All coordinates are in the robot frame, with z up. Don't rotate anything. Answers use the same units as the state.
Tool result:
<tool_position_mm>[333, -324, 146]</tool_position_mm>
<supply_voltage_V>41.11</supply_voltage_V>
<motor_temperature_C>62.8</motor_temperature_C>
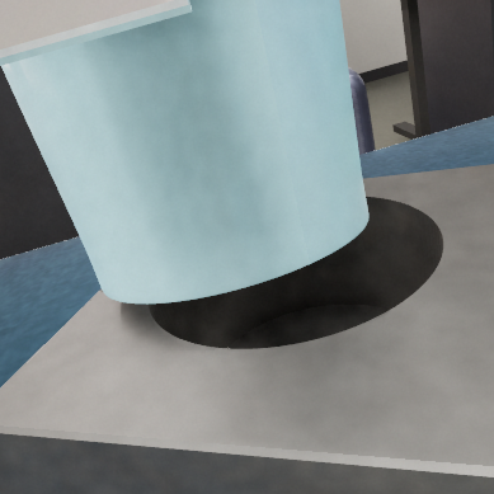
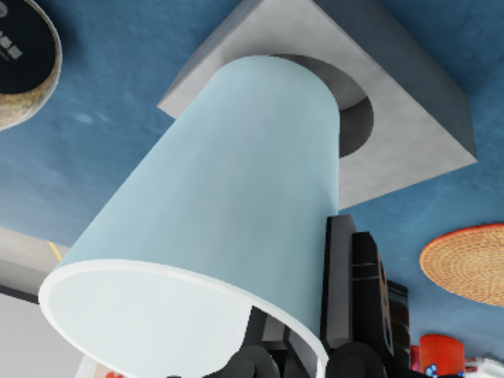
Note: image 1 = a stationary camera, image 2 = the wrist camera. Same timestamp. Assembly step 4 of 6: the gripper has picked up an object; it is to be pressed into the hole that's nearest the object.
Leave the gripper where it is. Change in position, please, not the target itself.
[0, 0, 0]
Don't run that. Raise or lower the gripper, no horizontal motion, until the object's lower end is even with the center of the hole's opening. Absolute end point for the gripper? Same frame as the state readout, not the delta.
[333, -324, 139]
